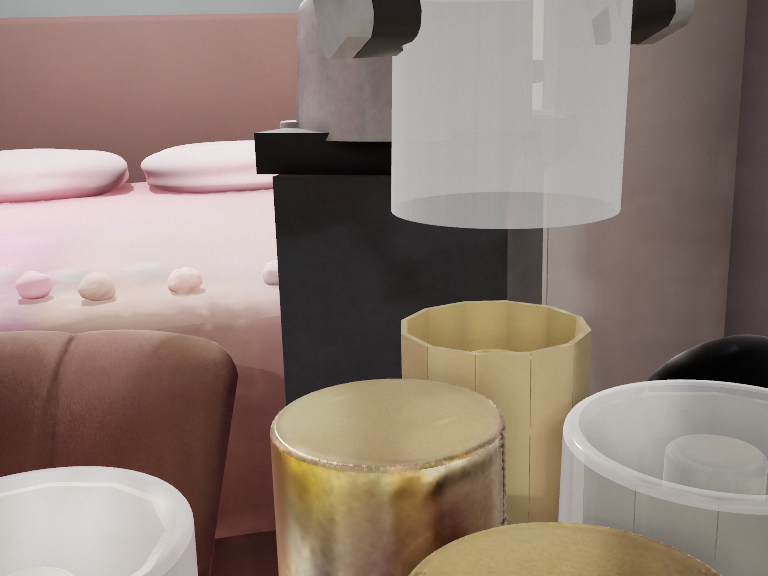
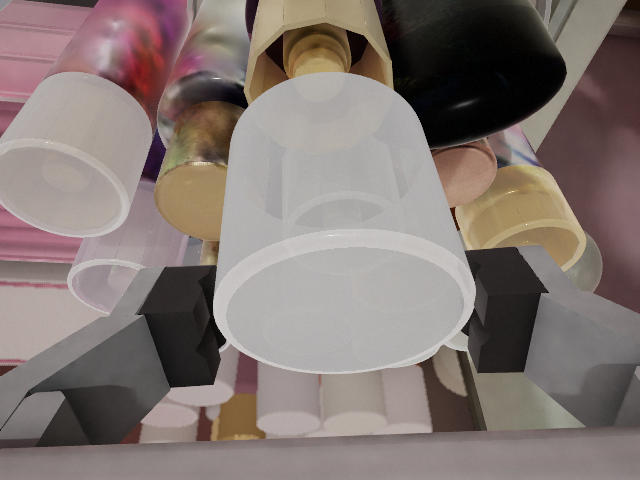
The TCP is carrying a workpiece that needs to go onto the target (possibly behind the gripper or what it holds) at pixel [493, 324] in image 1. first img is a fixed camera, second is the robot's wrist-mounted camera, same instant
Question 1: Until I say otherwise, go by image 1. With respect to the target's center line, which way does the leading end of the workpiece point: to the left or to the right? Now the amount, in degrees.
1 degree left
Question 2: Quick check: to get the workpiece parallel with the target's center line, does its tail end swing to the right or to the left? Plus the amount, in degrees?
1 degree left
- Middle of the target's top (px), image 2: (320, 94)
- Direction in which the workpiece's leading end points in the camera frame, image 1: [0.02, 0.97, 0.25]
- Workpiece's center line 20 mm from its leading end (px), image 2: (332, 219)
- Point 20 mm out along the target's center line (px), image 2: (322, 136)
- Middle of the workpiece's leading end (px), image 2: (327, 162)
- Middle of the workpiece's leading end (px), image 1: (503, 209)
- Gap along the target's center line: 27 mm
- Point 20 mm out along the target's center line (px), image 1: (493, 237)
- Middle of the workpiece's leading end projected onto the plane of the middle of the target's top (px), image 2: (323, 103)
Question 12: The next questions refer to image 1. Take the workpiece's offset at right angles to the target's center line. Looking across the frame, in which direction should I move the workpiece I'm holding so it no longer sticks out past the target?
To the left.
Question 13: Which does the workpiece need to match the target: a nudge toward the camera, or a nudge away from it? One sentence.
It needs a nudge away from the camera.
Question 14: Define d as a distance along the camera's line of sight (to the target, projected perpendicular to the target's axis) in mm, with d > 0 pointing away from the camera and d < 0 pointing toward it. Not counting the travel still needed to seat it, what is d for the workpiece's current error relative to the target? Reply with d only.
-2
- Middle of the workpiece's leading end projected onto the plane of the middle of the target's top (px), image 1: (503, 327)
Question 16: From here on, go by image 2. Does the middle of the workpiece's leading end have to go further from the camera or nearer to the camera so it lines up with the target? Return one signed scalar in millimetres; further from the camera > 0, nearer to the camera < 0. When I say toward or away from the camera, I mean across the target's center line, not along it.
-3
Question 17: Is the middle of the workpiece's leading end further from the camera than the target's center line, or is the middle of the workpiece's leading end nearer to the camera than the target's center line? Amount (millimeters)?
3 mm further
